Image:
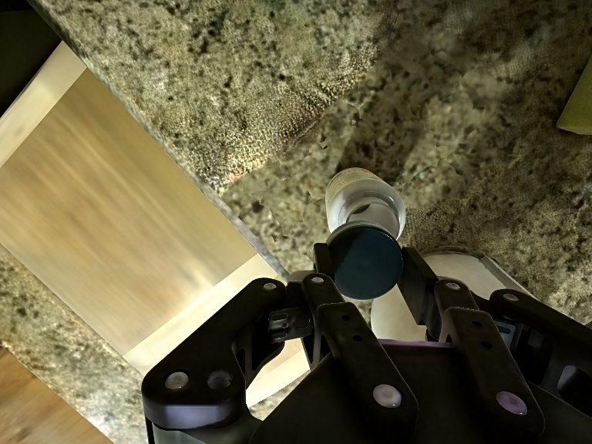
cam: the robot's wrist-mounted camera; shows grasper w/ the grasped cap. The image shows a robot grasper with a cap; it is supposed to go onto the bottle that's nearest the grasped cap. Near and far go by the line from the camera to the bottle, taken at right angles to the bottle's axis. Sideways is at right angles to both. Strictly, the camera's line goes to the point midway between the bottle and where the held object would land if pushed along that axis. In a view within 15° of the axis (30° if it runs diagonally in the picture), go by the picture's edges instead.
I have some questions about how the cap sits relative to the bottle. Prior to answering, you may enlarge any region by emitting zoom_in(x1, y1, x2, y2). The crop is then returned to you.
zoom_in(300, 150, 470, 320)
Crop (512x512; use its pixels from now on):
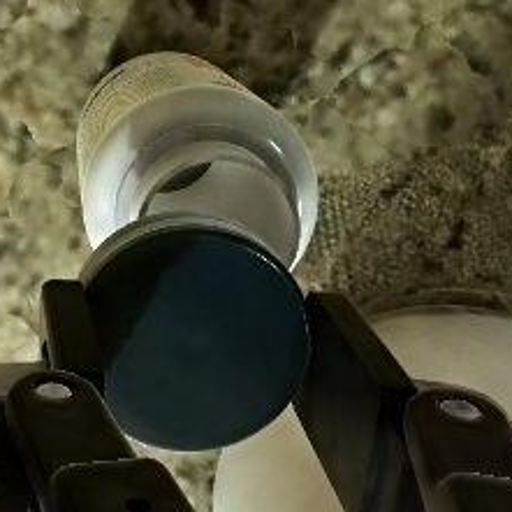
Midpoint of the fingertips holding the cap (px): (183, 335)
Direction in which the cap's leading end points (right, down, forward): [0.05, -0.27, 0.96]
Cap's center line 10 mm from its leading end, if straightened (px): (187, 339)
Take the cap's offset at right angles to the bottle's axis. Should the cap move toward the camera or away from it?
toward
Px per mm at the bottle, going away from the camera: 4.9
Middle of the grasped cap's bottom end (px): (180, 318)
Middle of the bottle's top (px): (217, 235)
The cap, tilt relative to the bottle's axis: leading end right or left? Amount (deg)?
0.8° left
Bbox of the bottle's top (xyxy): [134, 154, 300, 312]
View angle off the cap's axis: 22.7°
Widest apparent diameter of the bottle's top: 167 px
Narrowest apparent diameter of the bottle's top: 155 px
